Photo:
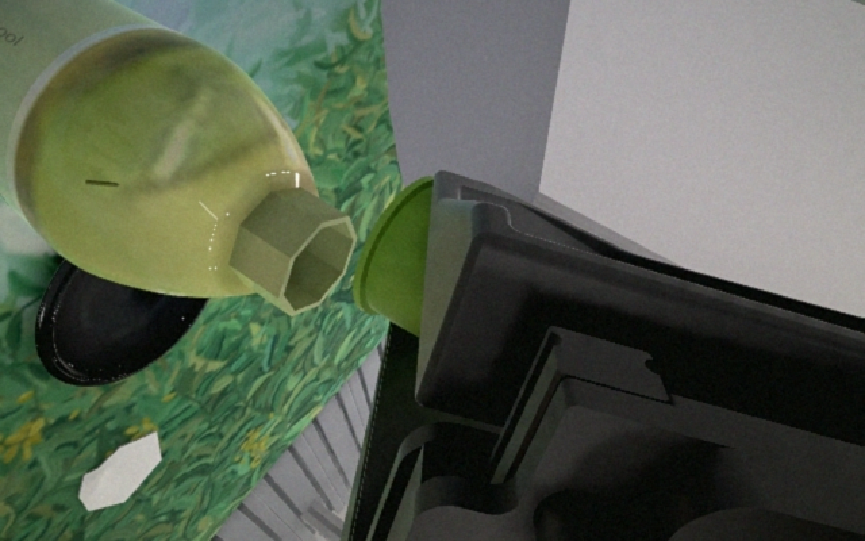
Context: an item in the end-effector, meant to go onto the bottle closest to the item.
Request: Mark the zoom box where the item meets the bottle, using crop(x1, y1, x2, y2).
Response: crop(140, 70, 470, 400)
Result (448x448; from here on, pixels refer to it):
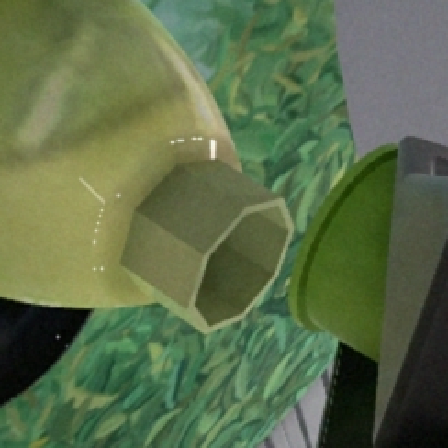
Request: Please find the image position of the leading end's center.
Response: (355, 237)
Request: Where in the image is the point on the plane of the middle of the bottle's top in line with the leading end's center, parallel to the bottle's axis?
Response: (271, 187)
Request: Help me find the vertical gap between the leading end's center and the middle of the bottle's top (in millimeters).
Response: 17.3
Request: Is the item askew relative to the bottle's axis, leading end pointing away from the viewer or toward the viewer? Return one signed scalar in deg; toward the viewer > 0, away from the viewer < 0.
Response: -1
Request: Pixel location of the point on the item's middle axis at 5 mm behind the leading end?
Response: (380, 252)
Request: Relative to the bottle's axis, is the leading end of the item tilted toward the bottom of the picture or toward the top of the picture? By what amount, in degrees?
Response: 1° down
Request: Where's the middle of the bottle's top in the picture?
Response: (243, 266)
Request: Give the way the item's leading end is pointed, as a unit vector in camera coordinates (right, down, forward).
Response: [-0.81, -0.47, 0.34]
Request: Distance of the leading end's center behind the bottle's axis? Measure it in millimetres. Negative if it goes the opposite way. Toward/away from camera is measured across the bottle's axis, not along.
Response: -6.7
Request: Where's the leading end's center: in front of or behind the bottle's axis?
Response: in front
